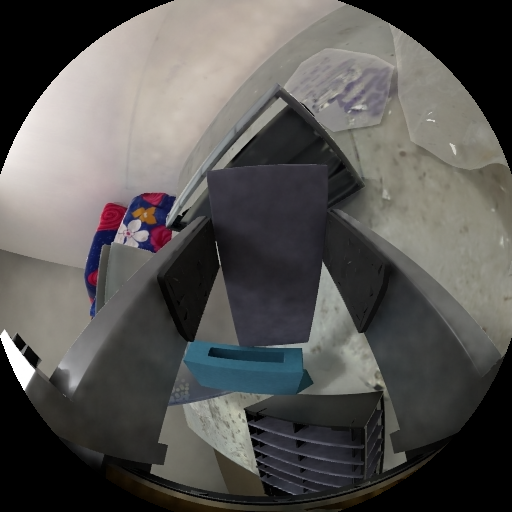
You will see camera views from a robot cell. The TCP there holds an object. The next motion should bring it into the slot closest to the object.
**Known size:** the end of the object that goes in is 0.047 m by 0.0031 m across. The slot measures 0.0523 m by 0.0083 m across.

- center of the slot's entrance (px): (245, 355)
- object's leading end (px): (274, 344)
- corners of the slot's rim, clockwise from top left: (210, 346), (285, 352), (285, 362), (207, 356)
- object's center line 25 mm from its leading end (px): (273, 321)
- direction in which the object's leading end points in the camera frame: [0.07, 0.87, 0.49]
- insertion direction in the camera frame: [0.05, 0.88, 0.48]
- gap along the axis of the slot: 3 mm
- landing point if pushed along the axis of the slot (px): (273, 347)
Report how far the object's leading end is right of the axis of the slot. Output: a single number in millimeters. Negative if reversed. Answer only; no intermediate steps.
19
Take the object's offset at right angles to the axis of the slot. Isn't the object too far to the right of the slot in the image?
Yes
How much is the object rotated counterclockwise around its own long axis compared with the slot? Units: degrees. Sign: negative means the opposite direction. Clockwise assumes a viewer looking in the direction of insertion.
6
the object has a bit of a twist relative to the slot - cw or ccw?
ccw
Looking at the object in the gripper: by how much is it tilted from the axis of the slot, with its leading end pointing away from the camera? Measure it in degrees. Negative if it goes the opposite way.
1
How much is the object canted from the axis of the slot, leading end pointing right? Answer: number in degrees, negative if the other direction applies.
1
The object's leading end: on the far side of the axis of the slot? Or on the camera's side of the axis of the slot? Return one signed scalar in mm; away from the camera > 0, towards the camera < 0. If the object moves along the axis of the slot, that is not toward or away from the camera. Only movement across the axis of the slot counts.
5
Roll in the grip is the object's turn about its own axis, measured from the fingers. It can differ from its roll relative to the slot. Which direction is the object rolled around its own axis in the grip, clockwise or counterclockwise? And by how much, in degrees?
1° counterclockwise
